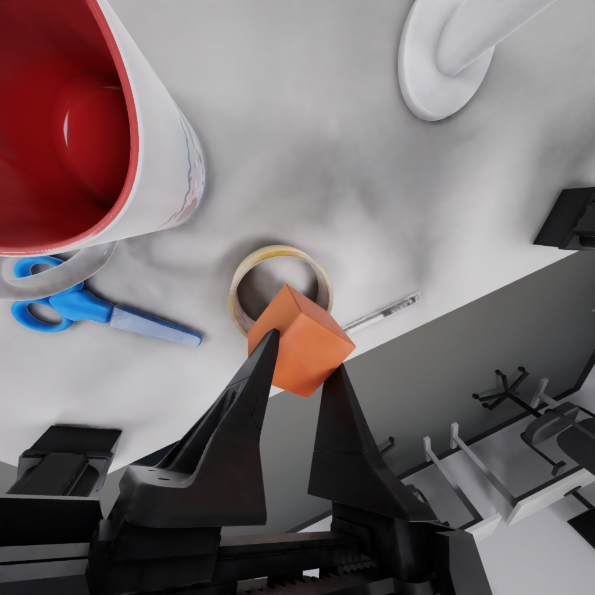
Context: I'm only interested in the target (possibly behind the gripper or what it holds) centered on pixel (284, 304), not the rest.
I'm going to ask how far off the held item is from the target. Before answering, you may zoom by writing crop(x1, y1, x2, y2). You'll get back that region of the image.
crop(220, 210, 390, 380)
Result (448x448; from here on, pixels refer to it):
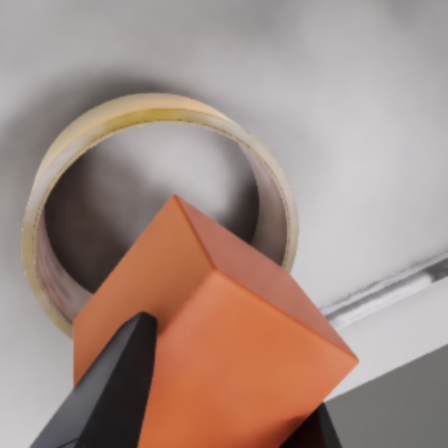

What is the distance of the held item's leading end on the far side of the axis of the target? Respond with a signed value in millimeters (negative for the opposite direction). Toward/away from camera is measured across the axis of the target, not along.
16.1

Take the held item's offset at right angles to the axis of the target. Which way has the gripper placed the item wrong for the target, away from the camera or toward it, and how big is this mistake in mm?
Away from the camera, 16.1 mm.
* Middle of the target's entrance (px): (168, 249)
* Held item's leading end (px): (184, 295)
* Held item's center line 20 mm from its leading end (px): (198, 331)
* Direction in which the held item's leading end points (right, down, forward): [-0.24, -0.40, 0.88]
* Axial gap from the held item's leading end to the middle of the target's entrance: 3.1 mm
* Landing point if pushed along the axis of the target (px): (182, 290)
